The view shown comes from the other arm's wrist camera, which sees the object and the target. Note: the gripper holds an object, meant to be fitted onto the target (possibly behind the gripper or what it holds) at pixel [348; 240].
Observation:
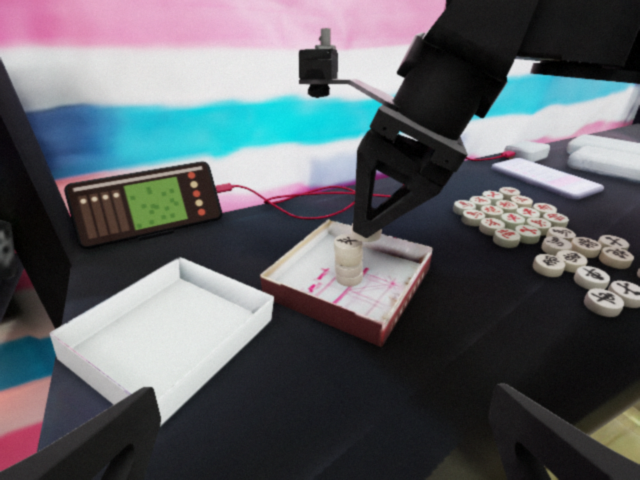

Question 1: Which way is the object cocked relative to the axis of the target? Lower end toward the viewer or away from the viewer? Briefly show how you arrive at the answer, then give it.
Lower end at (365, 235)
10 mm back along its center line: (366, 225)
If it were straight, that would be at (366, 226)
The difference has a component of 0.6 px away from the viewer
At about 0.56 px/mm, that's 0.6 / 0.56 = 1.1 mm
Its rear end leans asin(1.1 / 10) = 6° that way, so its lower end points toward the viewer
Final answer: toward
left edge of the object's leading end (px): (351, 235)
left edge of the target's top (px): (333, 240)
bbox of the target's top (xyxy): [333, 233, 362, 248]
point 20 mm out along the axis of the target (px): (348, 221)
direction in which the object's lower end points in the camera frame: [-0.01, 0.90, 0.43]
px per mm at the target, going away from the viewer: 0.6
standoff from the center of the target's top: 7.9 mm
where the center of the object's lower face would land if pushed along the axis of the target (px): (365, 243)
